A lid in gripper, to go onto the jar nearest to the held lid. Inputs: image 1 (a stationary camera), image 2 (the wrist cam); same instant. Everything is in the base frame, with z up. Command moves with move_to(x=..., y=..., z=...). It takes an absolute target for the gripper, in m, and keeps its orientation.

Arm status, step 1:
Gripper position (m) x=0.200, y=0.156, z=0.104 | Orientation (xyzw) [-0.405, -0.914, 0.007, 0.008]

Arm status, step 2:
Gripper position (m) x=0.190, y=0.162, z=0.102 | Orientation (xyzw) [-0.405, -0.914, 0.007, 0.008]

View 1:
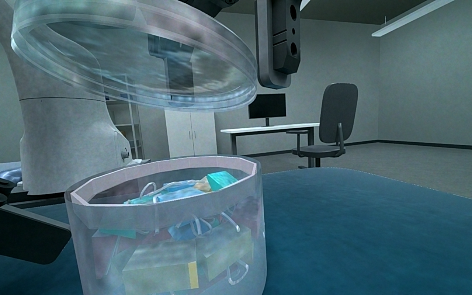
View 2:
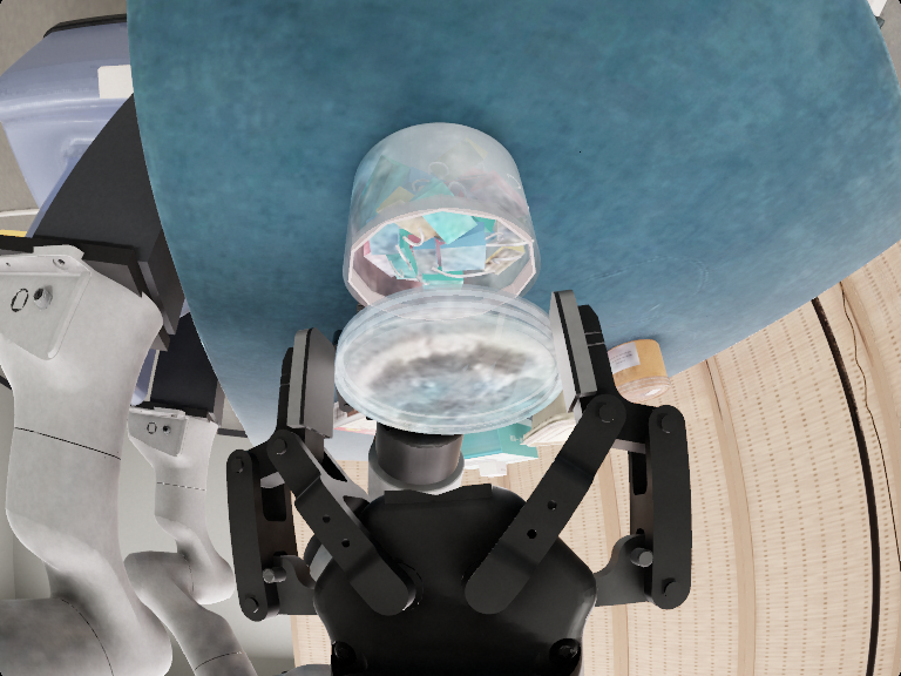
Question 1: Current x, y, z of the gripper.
x=0.190, y=0.162, z=0.102
